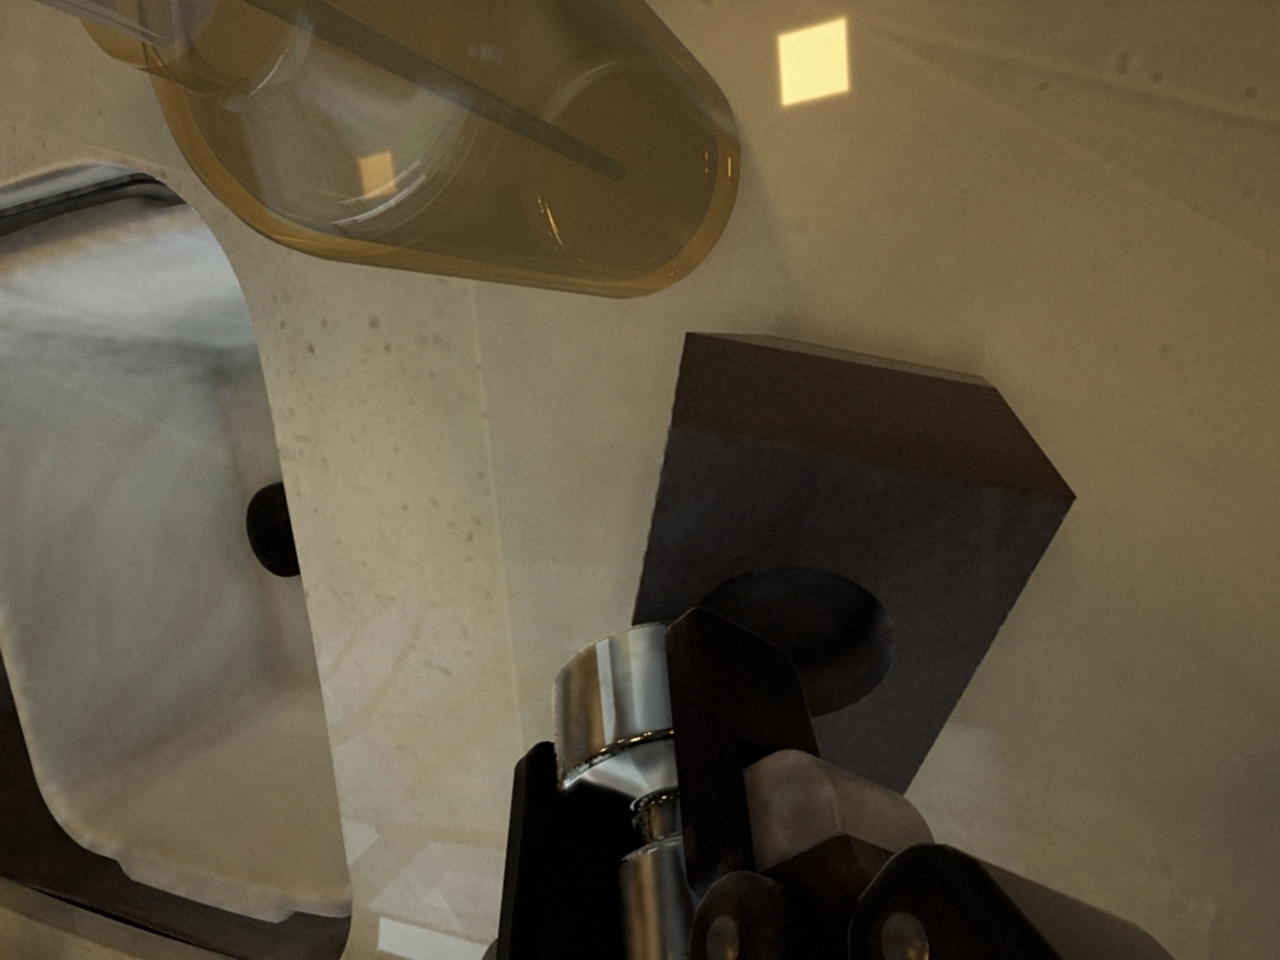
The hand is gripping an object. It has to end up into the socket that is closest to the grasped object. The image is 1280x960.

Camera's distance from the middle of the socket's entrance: 13.2 cm
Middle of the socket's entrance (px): (786, 648)
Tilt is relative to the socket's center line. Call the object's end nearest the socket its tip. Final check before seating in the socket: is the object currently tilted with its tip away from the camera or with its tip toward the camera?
It is tilted with its tip 13° toward the camera.
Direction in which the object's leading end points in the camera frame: [-0.13, -0.69, 0.71]
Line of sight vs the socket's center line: 45°
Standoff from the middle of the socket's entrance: 8 mm
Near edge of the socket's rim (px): (793, 566)
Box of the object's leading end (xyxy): [551, 616, 759, 729]
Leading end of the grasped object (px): (657, 678)
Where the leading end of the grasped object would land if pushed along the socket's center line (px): (661, 644)
